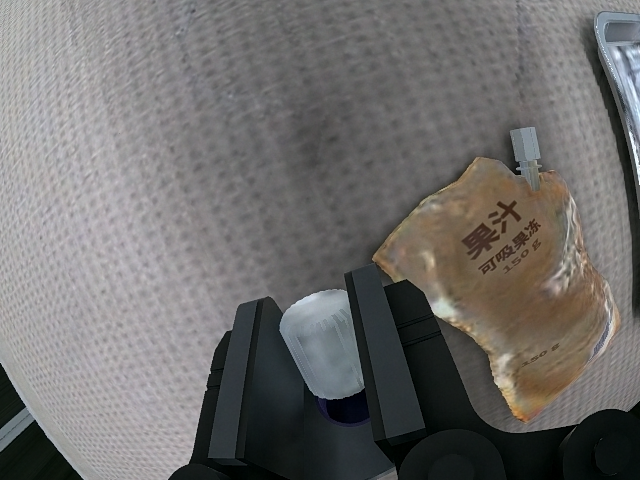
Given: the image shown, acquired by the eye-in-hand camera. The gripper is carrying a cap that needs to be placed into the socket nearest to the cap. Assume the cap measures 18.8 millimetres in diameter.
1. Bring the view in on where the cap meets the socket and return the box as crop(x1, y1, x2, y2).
crop(260, 240, 480, 460)
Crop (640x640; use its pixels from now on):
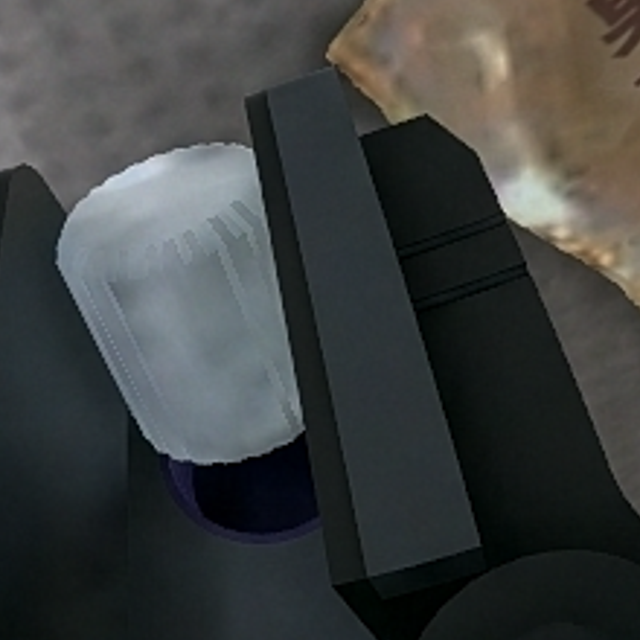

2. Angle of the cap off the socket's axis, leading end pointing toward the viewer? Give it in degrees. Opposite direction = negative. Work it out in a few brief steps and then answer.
Leading end at (244, 390)
20 mm back along its center line: (162, 198)
If it were straight, that would be at (200, 288)
The difference has a component of 117.8 px away from the viewer
At about 11.6 px/mm, that's 117.8 / 11.6 = 10.2 mm
Its rear end leans asin(10.2 / 20) = 31° that way, so its leading end points toward the viewer
=> 31
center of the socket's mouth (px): (264, 442)
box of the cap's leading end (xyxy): [142, 323, 351, 469]
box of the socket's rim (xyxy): [168, 355, 361, 533]
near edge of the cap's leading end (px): (274, 455)
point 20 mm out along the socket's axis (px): (232, 372)
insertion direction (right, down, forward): [0.22, 0.71, 0.67]
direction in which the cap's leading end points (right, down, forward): [0.35, 0.91, 0.21]
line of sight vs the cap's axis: 53 degrees
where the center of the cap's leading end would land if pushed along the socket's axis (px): (267, 440)
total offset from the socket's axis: 0.3 mm
